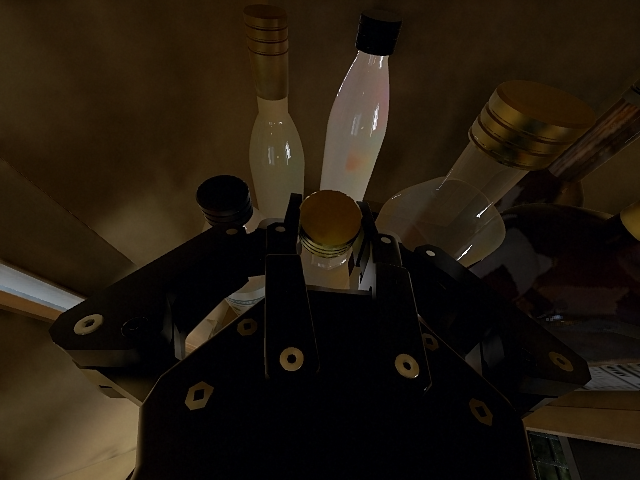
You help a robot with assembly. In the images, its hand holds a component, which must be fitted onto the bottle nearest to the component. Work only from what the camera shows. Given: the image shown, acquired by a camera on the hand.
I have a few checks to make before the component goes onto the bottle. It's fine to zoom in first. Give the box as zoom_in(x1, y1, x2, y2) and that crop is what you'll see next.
zoom_in(270, 190, 390, 310)
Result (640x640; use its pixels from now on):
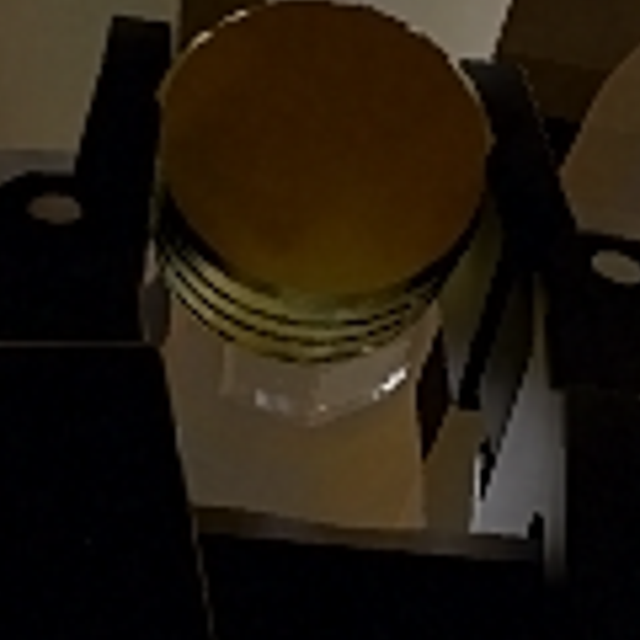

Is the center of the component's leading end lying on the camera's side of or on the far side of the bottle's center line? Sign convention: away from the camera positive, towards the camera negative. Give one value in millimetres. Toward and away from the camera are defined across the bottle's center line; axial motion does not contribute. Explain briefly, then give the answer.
Lower end at (302, 216), bottle at (314, 256)
Gap along the axis ≈ 6.5 mm
Pushed straight on, it lands at (296, 249)
Its miss has a component of 3.1 px away from the camera
Scale that way ≈ 7.15 px/mm
Offset = 3.1 / 7.15 = 0.4 mm
So: +0.4

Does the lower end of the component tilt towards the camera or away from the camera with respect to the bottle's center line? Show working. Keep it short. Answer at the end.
If it were straight, the component would be seen about 37° from end-on
It's seen about 26° from end-on
Its top leans 37 - 26 = 11° towards the camera, so its lower end points away from the camera
So: Away

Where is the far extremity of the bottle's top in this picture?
(335, 149)

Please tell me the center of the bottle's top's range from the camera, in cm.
13.9 cm

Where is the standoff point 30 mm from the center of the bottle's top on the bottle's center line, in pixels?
(352, 78)

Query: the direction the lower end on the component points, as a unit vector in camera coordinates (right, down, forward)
[-0.09, 0.38, 0.92]

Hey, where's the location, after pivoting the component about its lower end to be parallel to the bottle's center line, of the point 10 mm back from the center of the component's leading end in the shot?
(313, 160)
